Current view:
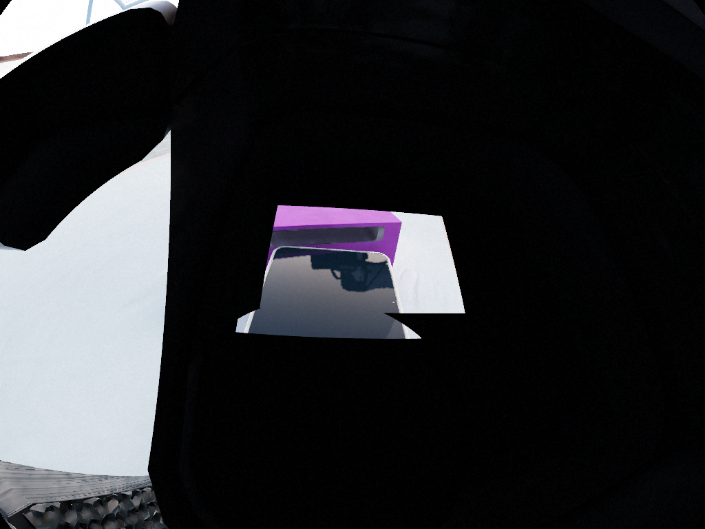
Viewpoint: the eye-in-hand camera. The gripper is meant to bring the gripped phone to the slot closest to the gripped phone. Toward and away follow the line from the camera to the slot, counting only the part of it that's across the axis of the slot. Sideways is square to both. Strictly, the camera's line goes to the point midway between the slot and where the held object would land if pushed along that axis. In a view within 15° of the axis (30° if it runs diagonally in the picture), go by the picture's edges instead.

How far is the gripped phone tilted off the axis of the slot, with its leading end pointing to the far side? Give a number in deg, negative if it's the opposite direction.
+7
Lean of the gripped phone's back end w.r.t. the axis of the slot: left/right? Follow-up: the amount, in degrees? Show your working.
Leading end at [331, 254]
50 mm back along its center line: [328, 300]
If it were straight, that would be at [355, 298]
The difference has a component of 24.1 px left
At about 1.8 px/mm, that's 24.1 / 1.8 = 13.4 mm
Its back end leans asin(13.4 / 50) = 16° that way, so its leading end points right
So: left, 16 degrees
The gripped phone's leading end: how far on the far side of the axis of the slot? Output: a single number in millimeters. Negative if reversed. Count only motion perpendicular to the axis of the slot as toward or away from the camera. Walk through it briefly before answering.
Leading end at [331, 254], slot at [326, 236]
Gap along the axis ≈ 12.8 mm
Pushed straight in, it lands at [326, 245]
Its miss has a component of 8.4 px to the far side
Scale that way ≈ 1.19 px/mm
Offset = 8.4 / 1.19 = 7.1 mm
So: +7.1
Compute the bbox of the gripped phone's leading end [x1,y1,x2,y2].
[280, 244, 382, 263]
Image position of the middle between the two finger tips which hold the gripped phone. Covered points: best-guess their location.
[321, 497]
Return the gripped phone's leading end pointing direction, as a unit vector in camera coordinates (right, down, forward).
[-0.03, -0.54, 0.84]
